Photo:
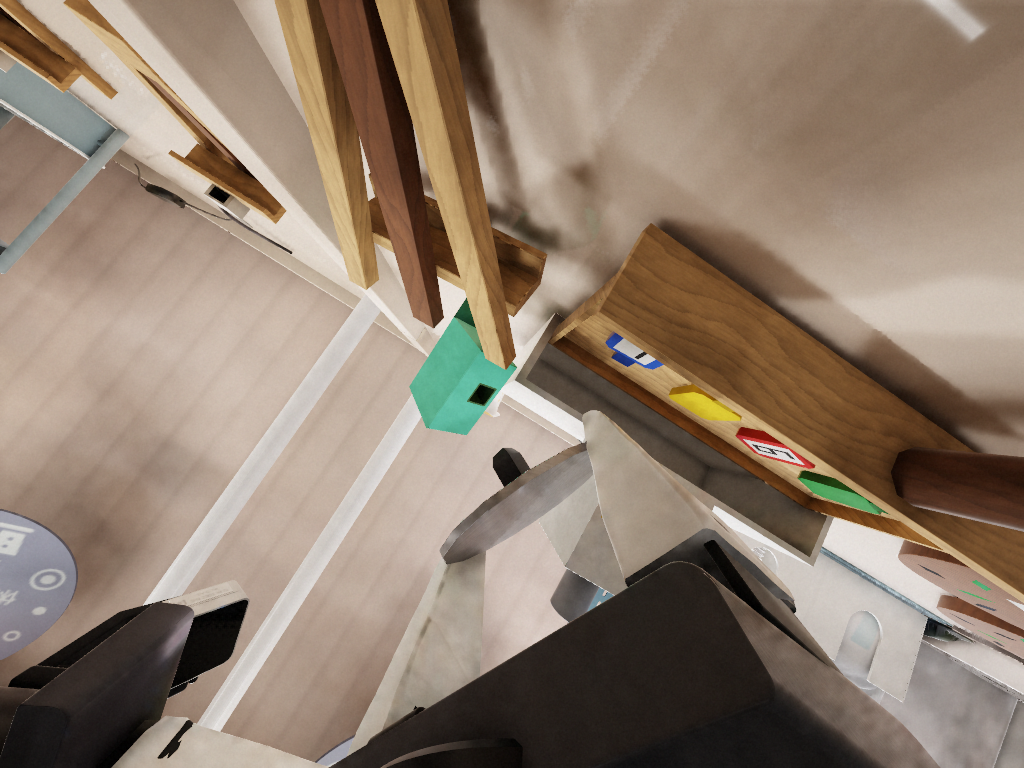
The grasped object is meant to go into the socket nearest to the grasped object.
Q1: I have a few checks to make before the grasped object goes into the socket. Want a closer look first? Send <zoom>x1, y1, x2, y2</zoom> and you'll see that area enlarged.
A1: <zoom>360, 320, 570, 530</zoom>
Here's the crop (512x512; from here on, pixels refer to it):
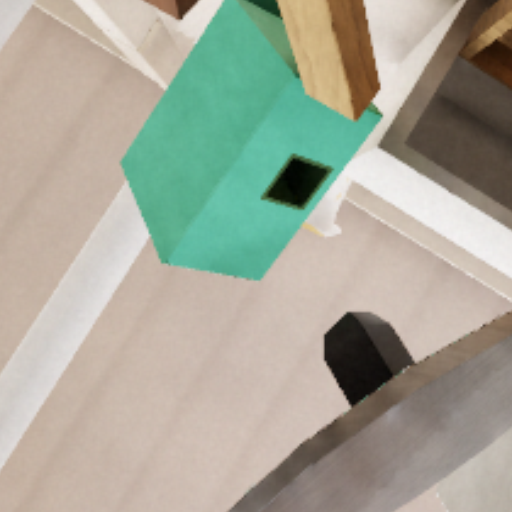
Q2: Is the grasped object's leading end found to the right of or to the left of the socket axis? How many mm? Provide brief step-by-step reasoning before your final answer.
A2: Leading end at (346, 322), socket at (297, 183)
Gap along the axis ≈ 35.4 mm
Pushed straight in, it lands at (271, 200)
Its miss has a component of 31.4 px to the left
Scale that way ≈ 4.73 px/mm
Offset = 31.4 / 4.73 = 6.6 mm
So: left, 6.6 mm
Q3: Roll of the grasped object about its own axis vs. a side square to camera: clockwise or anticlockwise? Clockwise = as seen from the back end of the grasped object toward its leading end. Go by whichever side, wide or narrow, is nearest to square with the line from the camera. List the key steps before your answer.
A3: Across its leading end, its midline runs from (331, 336) to (361, 308)
Square to the camera, that would run from (327, 335) to (365, 310)
So it's rolled about 29° anticlockwise
So: anticlockwise
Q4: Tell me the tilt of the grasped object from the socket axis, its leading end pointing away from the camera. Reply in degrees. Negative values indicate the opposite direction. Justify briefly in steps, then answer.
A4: If it were straight, the grasped object would be seen about 58° from end-on
It's seen about 70° from end-on
Its back end leans 70 - 58 = 12° further from the camera, so its leading end points nearer to the camera
So: -12
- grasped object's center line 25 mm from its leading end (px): (422, 447)
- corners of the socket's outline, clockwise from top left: (293, 157), (329, 170), (302, 207), (265, 196)
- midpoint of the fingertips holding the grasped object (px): (420, 388)
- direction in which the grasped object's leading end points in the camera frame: [-0.51, -0.70, 0.50]
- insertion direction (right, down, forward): [-0.47, -0.58, 0.66]
